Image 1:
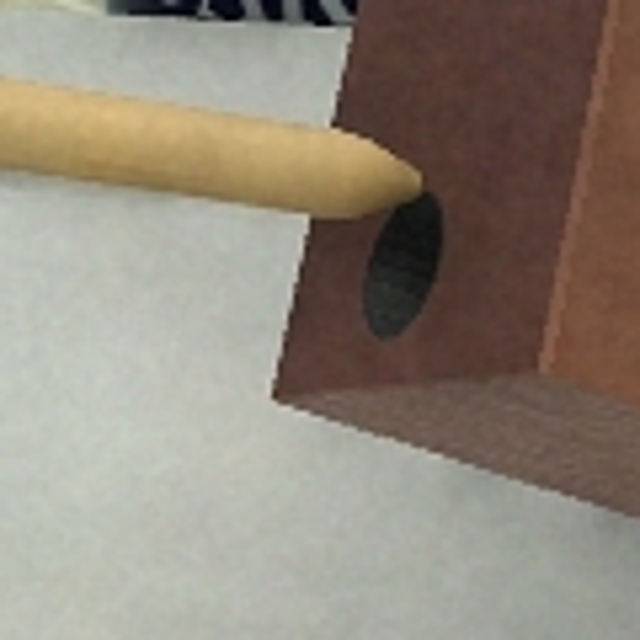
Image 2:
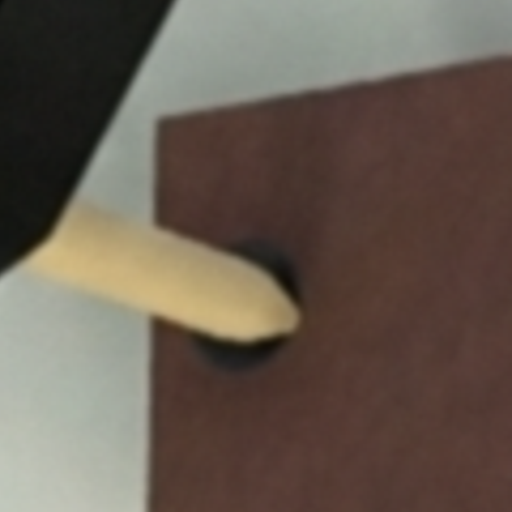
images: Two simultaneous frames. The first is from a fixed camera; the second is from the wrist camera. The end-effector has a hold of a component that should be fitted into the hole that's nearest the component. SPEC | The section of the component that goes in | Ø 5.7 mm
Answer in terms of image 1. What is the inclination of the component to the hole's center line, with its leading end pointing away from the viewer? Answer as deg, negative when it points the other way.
1

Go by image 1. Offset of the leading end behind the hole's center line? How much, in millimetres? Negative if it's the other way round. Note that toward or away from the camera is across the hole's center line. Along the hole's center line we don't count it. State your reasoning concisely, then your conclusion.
Image 1: leading end at (414, 185), hole at (403, 264)
Image 2: leading end at (288, 319), hole at (244, 305)
Let g be the gap along the axis, d the offset away from image 1's camera, and s the offset downward in image 1
s ≈ -5.0 mm
In image 1 it looks 0.9 mm out along the axis: 0.9 g + 0.44 d + 0.01 s = 0.9
In image 2 it looks -0.4 mm across the axis (down is positive): -0.98 d + 0.22 s = -0.4
Solving: g = 1.4 mm, d = -0.7 mm
Answer: -0.7

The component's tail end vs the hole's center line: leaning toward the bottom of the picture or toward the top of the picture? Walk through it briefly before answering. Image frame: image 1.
Leading end at (414, 185)
20 mm back along its center line: (125, 141)
If it were straight, that would be at (137, 87)
The difference has a component of 54.6 px toward the bottom of the picture
At about 16.14 px/mm, that's 54.6 / 16.14 = 3.4 mm
Its tail end leans asin(3.4 / 20) = 10° that way, so its leading end points toward the top of the picture
Answer: down

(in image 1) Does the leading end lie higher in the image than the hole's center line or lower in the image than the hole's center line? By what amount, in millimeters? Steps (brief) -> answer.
Leading end at (414, 185), hole at (403, 264)
Gap along the axis ≈ 1.4 mm
Pushed straight in, it lands at (432, 192)
Its miss has a component of 77.6 px toward the top of the picture
Scale that way ≈ 15.57 px/mm
Offset = 77.6 / 15.57 = 5.0 mm
Answer: higher, 5.0 mm
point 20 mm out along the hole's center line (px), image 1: (126, 169)
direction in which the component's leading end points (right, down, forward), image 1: [0.94, 0.17, 0.30]
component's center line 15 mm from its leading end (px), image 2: (146, 267)
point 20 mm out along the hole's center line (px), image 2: (90, 236)
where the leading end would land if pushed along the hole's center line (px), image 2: (298, 323)

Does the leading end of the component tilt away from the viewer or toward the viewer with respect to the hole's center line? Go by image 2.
toward

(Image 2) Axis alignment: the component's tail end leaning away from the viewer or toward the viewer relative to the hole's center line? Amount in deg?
away, 9 degrees
